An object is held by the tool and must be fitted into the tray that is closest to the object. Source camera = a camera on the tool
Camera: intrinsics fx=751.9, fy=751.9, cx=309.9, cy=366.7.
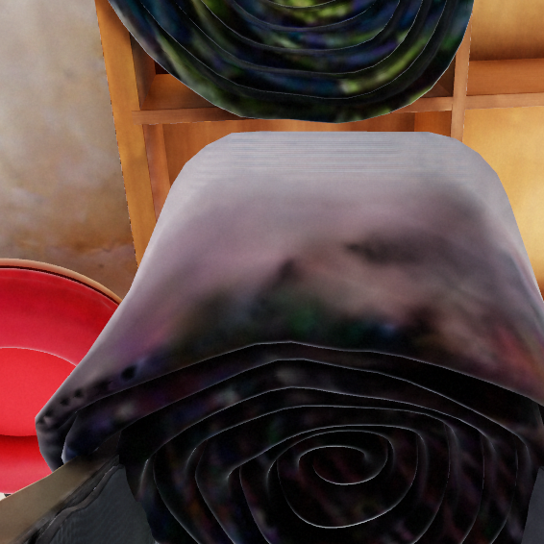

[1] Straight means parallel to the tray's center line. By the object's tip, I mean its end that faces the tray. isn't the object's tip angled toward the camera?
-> yes

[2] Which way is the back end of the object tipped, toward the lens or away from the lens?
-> Away from the lens

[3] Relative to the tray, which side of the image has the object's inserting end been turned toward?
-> Right

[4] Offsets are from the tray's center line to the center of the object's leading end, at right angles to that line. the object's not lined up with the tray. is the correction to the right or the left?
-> to the left

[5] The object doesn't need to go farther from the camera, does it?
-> Yes, it does.

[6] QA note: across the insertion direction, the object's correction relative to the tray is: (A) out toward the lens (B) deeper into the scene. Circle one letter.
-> B

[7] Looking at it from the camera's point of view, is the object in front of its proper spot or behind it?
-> front
